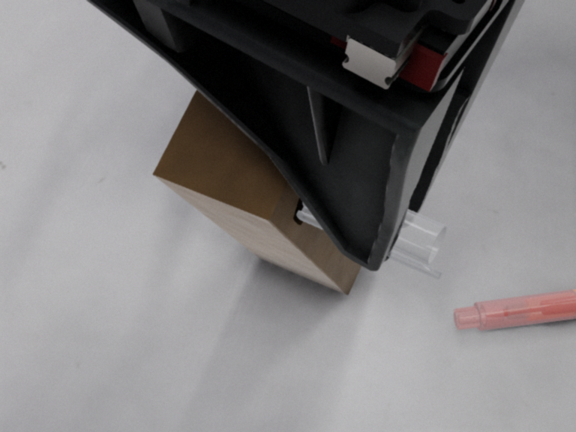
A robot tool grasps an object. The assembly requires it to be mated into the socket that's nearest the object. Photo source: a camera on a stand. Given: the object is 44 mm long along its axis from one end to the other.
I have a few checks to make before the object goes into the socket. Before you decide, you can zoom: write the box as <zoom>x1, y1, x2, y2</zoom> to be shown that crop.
<zoom>270, 80, 520, 330</zoom>
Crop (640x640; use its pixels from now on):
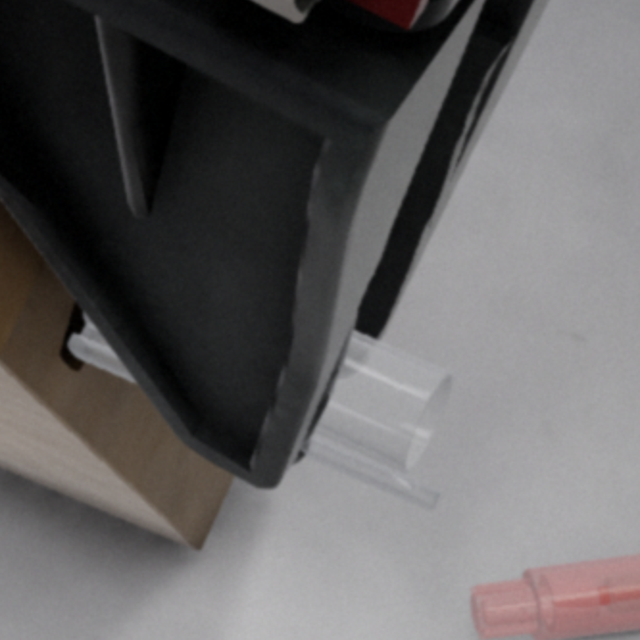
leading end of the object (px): (101, 292)
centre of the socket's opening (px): (102, 293)
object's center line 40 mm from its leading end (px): (426, 438)
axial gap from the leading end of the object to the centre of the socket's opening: 0.0008 m
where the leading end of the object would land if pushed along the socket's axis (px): (95, 290)
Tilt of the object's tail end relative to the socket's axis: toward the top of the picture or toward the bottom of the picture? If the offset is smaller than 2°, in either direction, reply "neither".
down
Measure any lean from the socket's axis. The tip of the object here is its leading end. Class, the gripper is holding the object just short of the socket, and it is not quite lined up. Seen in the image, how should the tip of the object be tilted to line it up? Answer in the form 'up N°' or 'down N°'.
down 4°
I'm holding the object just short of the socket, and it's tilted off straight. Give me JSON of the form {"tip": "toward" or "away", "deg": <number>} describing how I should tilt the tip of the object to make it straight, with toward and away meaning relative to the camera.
{"tip": "away", "deg": 3}
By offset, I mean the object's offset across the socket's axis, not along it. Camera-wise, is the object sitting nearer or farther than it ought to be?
nearer
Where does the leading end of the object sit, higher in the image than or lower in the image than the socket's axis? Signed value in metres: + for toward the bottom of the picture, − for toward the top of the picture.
-0.0001
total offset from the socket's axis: 0.0020 m
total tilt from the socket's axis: 5°
